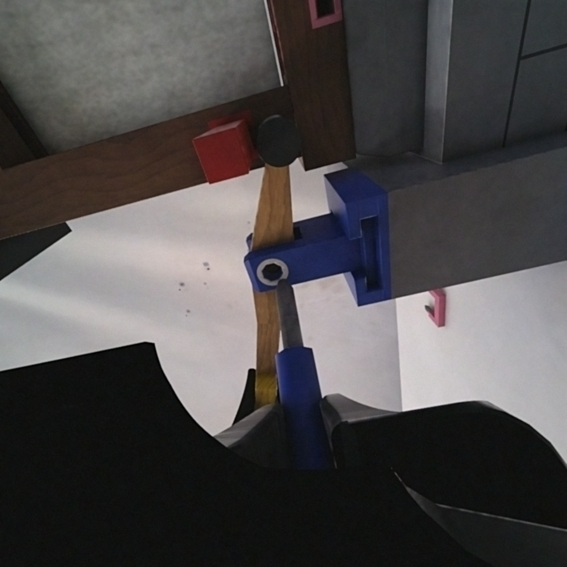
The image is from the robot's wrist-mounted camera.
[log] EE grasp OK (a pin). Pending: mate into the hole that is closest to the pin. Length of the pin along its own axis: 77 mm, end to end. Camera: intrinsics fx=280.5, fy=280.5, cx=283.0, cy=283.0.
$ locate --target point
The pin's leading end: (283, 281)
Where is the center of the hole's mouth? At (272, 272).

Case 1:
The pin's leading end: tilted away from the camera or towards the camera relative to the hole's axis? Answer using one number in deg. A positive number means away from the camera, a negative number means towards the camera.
-21
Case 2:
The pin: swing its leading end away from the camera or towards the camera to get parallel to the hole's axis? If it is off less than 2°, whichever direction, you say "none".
away
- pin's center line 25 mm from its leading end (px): (291, 331)
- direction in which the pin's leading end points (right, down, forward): [-0.13, -0.81, 0.58]
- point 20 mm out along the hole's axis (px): (274, 297)
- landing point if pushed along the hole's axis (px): (281, 269)
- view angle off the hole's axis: 31°
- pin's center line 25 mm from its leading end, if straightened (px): (287, 317)
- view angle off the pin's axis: 54°
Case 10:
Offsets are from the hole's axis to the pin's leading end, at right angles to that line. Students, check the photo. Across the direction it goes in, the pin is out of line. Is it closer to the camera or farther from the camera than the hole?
Closer
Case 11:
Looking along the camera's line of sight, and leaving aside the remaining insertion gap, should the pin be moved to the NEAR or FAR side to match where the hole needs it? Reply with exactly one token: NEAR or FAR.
FAR
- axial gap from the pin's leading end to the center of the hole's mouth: 9.9 mm
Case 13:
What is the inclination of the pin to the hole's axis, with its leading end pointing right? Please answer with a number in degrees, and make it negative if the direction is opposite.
-2
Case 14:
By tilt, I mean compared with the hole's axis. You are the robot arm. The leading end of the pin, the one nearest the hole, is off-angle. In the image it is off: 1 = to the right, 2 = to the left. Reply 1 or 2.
2
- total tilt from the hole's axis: 21°
